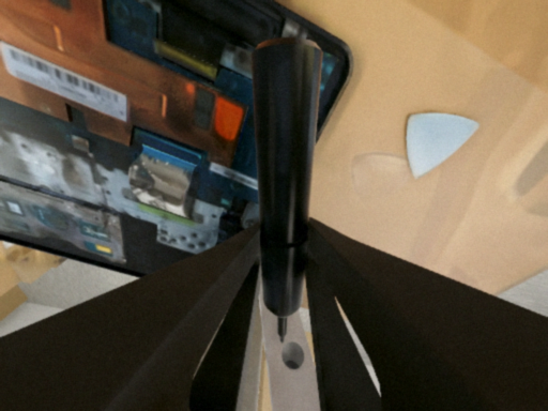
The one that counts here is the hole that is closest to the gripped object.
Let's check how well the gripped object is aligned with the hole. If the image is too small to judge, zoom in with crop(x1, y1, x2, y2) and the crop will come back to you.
crop(230, 290, 350, 410)
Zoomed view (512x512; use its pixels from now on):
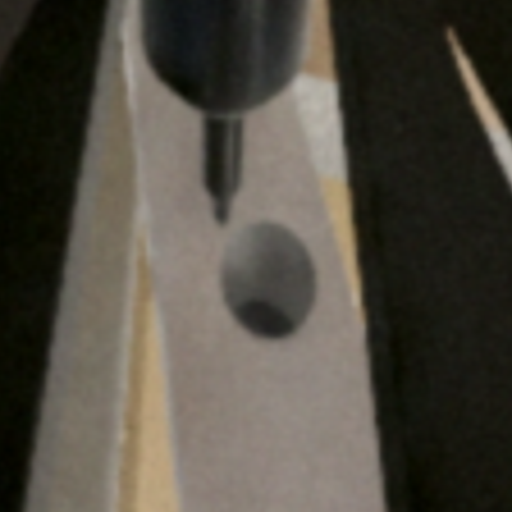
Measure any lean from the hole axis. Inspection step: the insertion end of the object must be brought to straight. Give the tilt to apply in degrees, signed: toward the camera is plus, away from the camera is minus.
-7°
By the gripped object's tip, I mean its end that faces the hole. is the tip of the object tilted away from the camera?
no
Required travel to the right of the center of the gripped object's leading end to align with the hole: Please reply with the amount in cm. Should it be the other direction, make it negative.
0.7
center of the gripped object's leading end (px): [221, 223]
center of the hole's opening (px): [268, 276]
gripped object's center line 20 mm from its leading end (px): [223, 128]
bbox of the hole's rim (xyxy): [220, 221, 316, 338]
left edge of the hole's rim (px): [220, 268]
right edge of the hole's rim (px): [316, 285]
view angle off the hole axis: 19°
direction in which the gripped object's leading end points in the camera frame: [0.01, 0.90, 0.44]
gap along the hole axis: 1.7 cm
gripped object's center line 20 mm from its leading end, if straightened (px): [224, 149]
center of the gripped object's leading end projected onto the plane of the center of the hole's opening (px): [220, 275]
